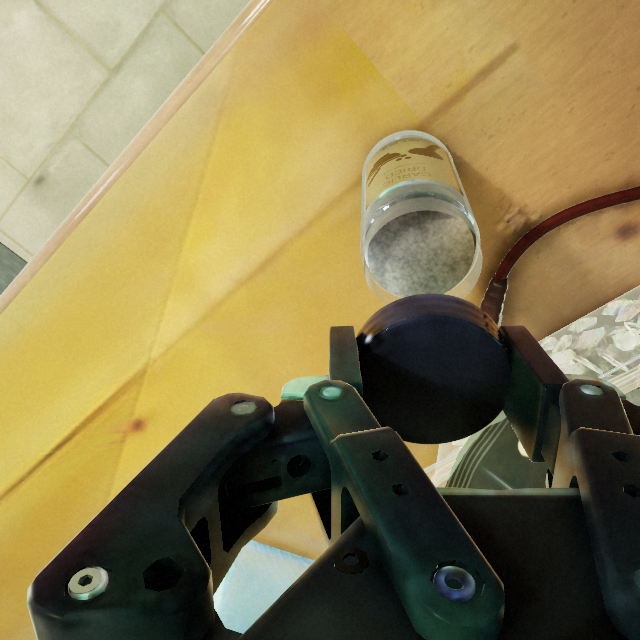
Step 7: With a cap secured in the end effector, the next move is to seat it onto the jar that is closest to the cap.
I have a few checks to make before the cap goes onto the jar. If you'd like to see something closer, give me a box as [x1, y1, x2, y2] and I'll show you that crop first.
[240, 150, 630, 540]
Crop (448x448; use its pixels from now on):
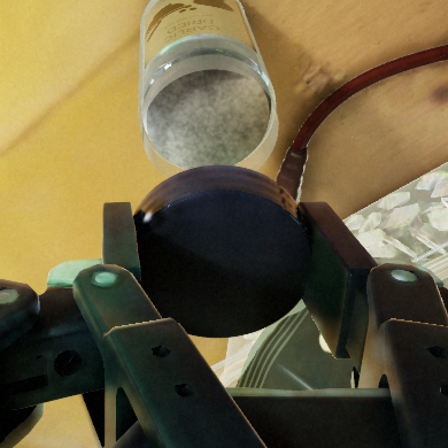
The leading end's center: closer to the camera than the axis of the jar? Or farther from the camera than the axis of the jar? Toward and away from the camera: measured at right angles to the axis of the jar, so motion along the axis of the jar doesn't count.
farther
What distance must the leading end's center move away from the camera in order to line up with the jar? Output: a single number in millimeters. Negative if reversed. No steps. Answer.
-12.4
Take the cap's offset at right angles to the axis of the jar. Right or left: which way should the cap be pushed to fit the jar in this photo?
It should be pushed to the right.
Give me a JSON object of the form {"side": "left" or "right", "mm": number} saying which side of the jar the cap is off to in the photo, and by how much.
{"side": "left", "mm": 2.8}
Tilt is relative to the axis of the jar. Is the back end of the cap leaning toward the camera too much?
Yes
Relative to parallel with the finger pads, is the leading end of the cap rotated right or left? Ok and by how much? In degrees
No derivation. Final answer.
right, 3.9 degrees
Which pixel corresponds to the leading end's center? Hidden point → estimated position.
(215, 240)
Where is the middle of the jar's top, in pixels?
(207, 119)
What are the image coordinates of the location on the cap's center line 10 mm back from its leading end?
(218, 263)
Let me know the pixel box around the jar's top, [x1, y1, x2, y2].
[146, 62, 269, 171]
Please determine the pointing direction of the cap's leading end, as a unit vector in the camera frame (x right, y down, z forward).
[0.08, -0.52, 0.85]
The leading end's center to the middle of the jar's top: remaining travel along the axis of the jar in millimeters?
43.2 mm
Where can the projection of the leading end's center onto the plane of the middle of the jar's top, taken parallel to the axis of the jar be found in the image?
(203, 156)
